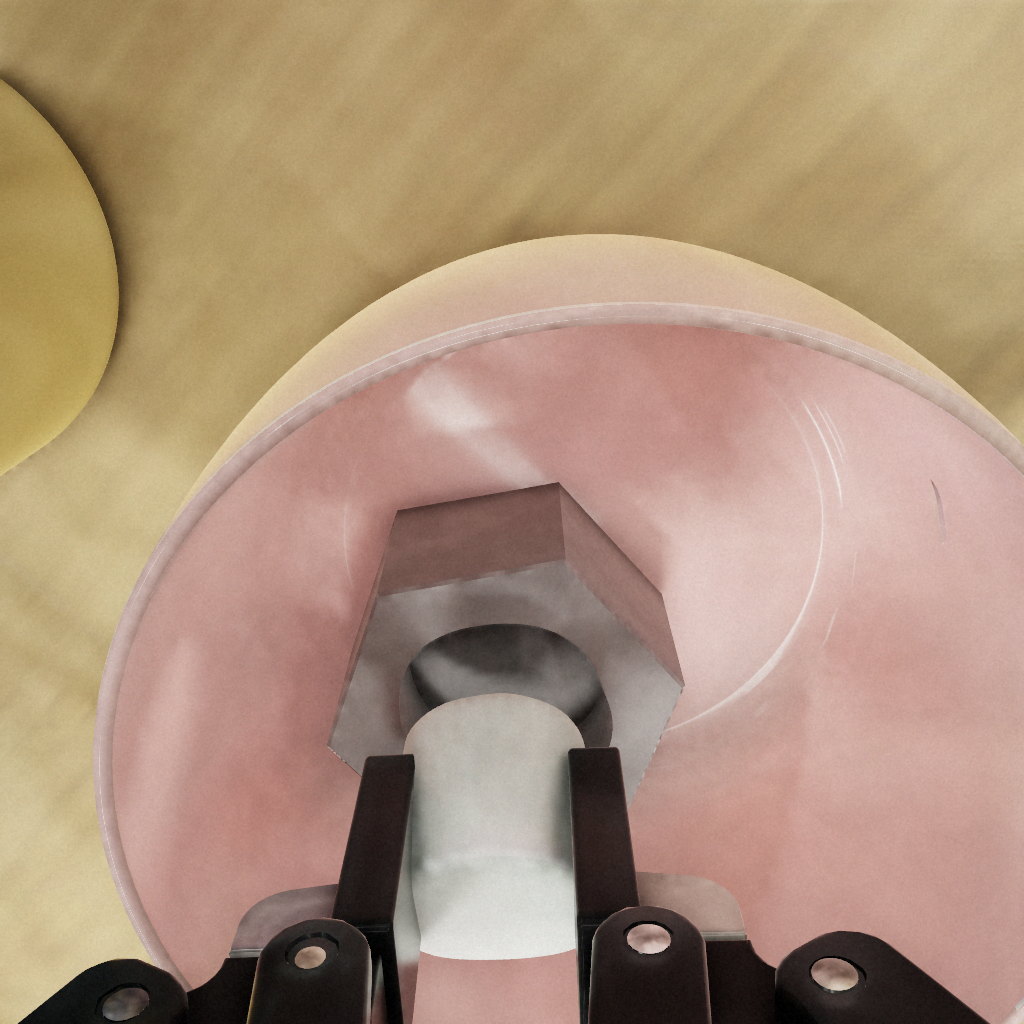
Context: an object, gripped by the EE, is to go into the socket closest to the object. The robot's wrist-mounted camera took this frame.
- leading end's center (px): (497, 745)
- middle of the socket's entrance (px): (503, 718)
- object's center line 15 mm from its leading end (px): (497, 830)
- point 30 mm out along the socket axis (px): (501, 836)
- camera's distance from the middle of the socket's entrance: 19.3 cm
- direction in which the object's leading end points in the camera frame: [-0.01, -0.66, 0.75]
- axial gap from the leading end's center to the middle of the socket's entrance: 11.6 mm
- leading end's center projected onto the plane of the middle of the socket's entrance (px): (498, 705)

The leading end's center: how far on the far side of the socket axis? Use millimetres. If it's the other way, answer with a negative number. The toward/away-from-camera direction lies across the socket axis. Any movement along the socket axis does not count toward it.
-2.4

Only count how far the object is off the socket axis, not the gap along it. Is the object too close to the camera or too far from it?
Too close

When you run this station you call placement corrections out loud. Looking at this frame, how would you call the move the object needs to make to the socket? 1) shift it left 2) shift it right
2

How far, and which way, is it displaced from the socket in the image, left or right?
0.9 mm left

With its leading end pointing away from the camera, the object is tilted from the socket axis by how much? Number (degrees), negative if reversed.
-19

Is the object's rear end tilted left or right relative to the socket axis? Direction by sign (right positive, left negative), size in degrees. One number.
1
